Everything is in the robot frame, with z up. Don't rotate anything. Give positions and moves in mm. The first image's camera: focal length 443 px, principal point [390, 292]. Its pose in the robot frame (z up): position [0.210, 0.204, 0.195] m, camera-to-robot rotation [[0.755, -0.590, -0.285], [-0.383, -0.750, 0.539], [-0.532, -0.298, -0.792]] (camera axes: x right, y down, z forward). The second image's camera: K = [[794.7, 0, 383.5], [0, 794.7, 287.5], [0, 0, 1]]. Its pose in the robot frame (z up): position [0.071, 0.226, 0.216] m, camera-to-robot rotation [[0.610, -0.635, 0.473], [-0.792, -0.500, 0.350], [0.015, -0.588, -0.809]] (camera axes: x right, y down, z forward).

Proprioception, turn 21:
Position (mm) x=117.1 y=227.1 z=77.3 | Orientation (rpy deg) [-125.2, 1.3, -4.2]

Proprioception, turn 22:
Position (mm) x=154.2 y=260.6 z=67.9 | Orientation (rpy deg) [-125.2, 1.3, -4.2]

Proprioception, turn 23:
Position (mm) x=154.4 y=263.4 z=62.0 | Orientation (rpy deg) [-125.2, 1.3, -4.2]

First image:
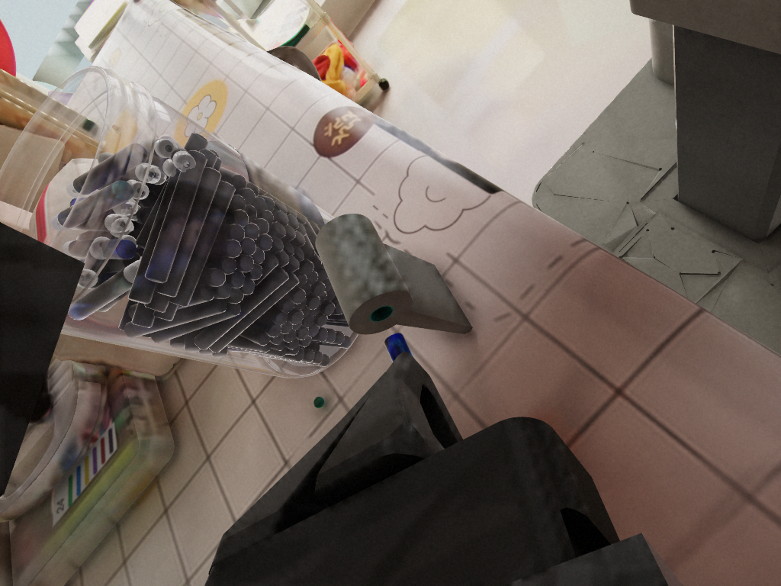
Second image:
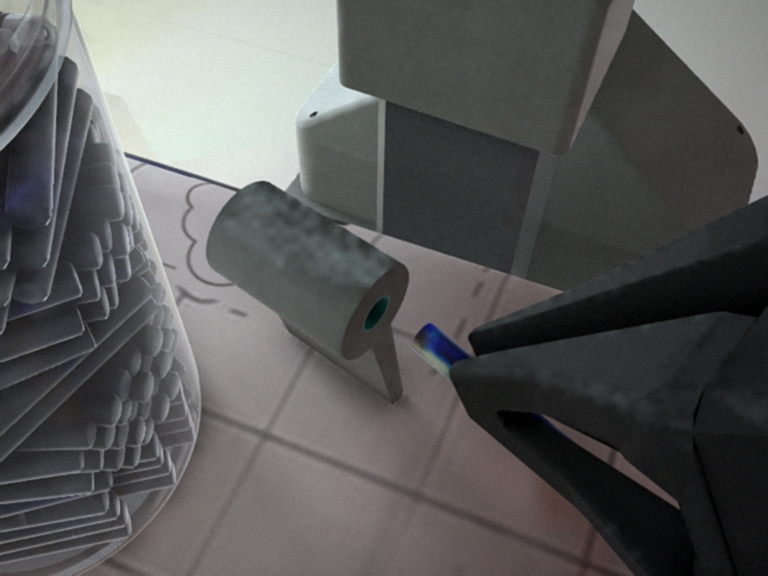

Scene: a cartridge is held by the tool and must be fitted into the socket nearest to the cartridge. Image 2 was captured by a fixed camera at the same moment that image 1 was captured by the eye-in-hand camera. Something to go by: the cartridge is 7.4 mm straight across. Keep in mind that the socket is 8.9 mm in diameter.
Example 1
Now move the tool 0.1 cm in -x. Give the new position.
x=153.4 y=263.4 z=62.0
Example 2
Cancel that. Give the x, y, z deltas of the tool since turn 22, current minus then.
x=0.2 y=2.8 z=-5.9
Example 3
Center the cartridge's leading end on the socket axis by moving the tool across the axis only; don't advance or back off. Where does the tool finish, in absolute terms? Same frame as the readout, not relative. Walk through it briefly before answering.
Now at x=154.4 y=263.4 z=62.0
Move by x=-0.7 y=0.0 z=-1.9
x: 154.4 - 0.7 = 153.7
y: 263.4 + 0.0 = 263.4
z: 62.0 - 1.9 = 60.1
Answer: x=153.7 y=263.4 z=60.1
